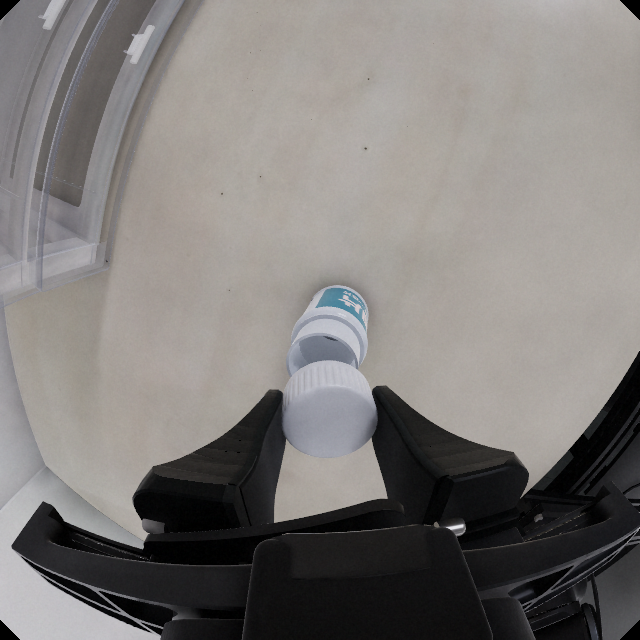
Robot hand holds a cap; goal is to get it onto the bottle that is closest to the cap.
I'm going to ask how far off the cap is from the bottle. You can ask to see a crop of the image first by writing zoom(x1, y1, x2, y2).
zoom(270, 300, 420, 450)
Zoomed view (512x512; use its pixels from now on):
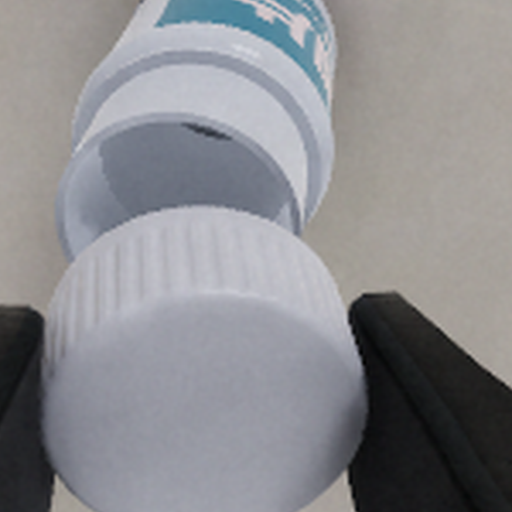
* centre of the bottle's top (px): (176, 227)
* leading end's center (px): (194, 335)
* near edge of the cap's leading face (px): (230, 205)
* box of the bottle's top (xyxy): [55, 112, 301, 330]
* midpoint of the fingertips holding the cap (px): (197, 366)
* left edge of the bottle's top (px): (55, 193)
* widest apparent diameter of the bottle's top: 251 px
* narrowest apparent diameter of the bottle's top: 216 px
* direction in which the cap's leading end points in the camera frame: [-0.05, -0.34, 0.94]
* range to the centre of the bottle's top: 12.7 cm
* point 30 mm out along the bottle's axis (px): (129, 373)
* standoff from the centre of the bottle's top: 8.2 mm
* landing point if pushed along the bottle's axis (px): (203, 298)
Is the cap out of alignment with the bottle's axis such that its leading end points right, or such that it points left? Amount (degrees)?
left, 11°
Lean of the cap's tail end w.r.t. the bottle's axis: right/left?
right
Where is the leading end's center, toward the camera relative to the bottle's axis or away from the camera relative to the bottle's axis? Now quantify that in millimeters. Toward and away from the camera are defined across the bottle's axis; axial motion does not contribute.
away, 9.1 mm
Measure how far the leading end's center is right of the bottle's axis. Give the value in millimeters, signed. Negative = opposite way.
5.6
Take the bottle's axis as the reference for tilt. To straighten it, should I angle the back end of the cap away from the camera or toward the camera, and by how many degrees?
Away from the camera, 3 degrees
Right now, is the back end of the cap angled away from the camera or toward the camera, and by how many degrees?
Toward the camera, 3 degrees
